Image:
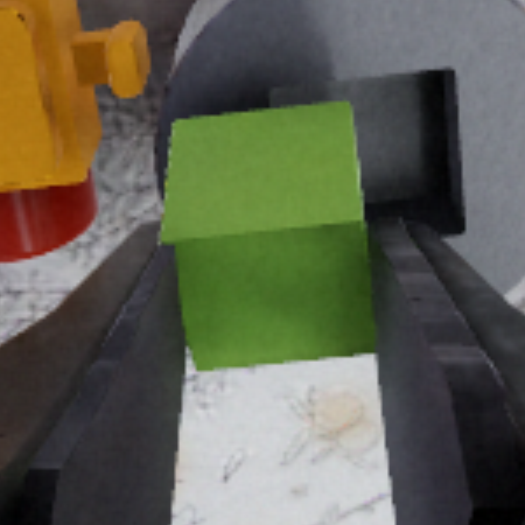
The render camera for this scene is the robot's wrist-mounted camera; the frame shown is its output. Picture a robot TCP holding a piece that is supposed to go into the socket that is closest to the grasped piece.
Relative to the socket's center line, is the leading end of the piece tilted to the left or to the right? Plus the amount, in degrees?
Right, 1°
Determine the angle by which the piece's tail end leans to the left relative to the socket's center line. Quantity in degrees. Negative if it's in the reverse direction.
1
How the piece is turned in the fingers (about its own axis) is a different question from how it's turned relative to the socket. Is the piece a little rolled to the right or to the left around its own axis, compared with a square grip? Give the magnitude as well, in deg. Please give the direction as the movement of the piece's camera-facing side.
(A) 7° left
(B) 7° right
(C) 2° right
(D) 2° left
A
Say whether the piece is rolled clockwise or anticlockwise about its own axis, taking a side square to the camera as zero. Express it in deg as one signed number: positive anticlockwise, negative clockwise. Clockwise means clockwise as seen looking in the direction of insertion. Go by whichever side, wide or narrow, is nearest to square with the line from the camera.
7
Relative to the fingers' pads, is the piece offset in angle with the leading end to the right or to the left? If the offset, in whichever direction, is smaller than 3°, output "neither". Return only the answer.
neither
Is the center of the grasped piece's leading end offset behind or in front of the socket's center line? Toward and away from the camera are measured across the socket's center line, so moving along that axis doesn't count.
In front
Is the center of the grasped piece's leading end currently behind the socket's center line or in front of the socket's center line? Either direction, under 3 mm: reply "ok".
ok
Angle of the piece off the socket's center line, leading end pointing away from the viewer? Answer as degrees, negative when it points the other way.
-16
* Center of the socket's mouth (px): (369, 164)
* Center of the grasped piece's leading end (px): (273, 175)
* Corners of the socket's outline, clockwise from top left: (267, 88), (455, 67), (466, 234), (289, 254)
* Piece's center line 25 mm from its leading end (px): (274, 302)
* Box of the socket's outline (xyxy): [267, 67, 466, 254]
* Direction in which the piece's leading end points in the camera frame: [-0.04, -0.62, 0.78]
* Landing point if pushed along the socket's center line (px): (273, 163)
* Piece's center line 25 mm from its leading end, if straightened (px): (272, 258)
